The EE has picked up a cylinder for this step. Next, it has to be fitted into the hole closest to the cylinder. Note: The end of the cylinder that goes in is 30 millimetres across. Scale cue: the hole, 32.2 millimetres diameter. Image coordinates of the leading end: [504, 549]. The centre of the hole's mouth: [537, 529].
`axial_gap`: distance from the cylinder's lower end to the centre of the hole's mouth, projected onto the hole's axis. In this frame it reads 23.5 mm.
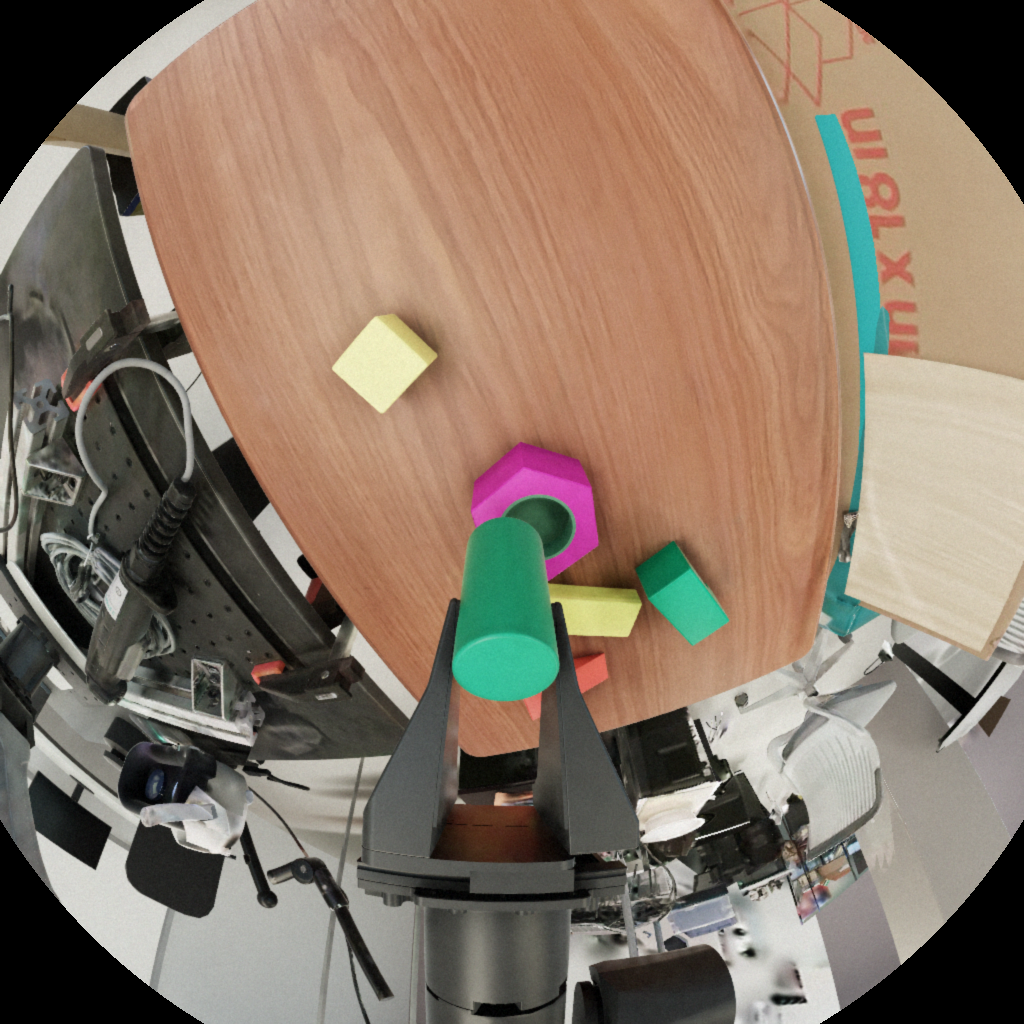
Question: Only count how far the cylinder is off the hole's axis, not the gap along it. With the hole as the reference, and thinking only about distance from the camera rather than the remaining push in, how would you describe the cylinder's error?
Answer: Closer to the camera than the target
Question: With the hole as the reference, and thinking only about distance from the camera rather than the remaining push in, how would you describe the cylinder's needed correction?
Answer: Further from the camera
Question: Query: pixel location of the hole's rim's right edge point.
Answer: [572, 526]
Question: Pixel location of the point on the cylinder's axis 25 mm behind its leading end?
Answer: [505, 589]
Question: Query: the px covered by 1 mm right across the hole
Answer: 2.2
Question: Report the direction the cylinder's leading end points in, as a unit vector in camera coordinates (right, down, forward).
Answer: [-0.02, -0.47, 0.88]
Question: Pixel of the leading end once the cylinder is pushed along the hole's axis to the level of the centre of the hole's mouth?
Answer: [504, 519]
